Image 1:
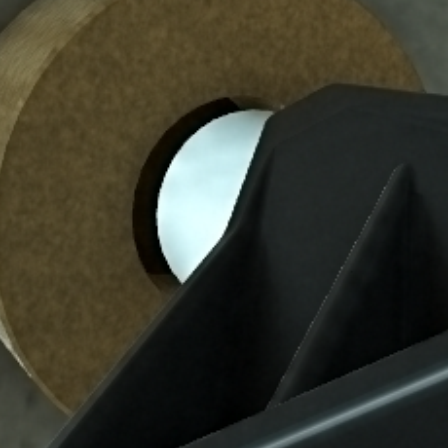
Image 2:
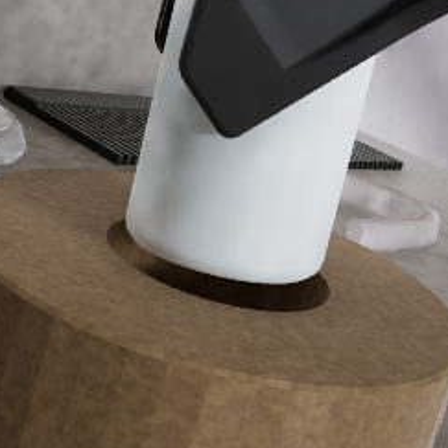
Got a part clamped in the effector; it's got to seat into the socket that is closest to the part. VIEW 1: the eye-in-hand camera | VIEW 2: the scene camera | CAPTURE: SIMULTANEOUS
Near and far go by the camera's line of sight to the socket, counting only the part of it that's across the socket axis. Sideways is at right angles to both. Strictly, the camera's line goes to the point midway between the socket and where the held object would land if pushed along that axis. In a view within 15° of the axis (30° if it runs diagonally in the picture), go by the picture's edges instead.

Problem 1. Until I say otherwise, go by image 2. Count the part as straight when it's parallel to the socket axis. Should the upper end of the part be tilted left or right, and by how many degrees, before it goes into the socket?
Right, 3 degrees
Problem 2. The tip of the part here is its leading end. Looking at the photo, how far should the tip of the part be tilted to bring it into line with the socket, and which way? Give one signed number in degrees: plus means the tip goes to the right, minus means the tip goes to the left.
-3°
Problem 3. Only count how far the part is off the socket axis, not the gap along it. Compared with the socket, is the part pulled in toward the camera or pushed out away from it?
Pulled in
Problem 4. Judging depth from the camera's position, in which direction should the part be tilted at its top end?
Toward the camera's position
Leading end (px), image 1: (239, 203)
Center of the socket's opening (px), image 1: (237, 206)
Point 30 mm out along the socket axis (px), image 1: (329, 250)
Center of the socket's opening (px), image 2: (220, 260)
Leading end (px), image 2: (221, 252)
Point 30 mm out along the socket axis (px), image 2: (277, 71)
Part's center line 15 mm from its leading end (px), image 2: (245, 156)
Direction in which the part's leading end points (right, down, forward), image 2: [-0.25, 0.96, 0.14]
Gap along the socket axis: 2 mm
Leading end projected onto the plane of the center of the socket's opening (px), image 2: (218, 262)
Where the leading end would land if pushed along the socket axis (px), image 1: (235, 202)
